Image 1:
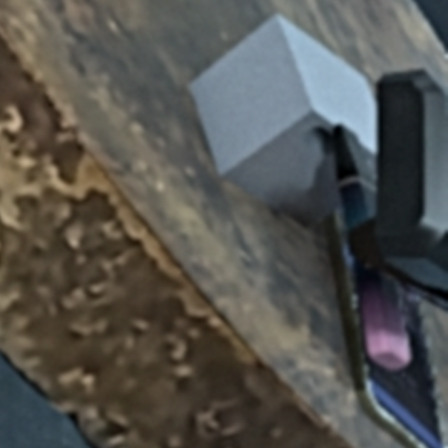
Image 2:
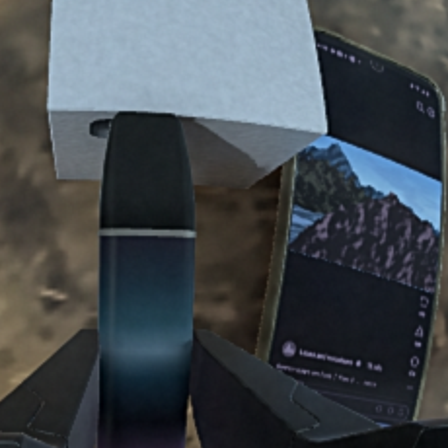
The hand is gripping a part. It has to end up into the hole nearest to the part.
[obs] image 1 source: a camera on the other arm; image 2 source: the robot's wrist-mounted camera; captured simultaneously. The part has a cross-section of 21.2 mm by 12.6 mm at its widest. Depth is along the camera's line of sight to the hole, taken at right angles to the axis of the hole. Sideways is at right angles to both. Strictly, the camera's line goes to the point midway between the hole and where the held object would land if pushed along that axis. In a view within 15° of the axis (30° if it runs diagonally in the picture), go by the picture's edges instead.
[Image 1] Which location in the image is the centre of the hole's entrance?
[322, 140]
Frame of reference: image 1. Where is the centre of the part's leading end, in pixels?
[344, 130]
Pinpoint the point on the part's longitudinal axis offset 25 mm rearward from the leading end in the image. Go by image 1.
[357, 185]
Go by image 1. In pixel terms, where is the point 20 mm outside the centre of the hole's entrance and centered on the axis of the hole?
[336, 182]
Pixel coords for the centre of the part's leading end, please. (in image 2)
[146, 114]
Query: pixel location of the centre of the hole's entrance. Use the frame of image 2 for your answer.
[133, 130]
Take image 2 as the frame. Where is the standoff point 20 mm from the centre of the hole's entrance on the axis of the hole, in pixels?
[133, 206]
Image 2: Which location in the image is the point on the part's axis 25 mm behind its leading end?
[146, 223]
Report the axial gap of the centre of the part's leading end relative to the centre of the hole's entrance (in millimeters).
0.8
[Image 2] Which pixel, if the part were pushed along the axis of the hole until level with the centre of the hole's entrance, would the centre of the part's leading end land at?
[145, 111]
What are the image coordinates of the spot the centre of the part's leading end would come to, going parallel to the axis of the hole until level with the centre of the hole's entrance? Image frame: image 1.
[344, 128]
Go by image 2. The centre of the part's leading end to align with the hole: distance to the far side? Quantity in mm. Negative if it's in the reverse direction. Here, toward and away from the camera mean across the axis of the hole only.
12.1
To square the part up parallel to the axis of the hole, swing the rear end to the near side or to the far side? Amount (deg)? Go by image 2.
7° to the near side
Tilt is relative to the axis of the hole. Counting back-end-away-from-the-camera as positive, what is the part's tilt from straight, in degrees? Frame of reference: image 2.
7 degrees
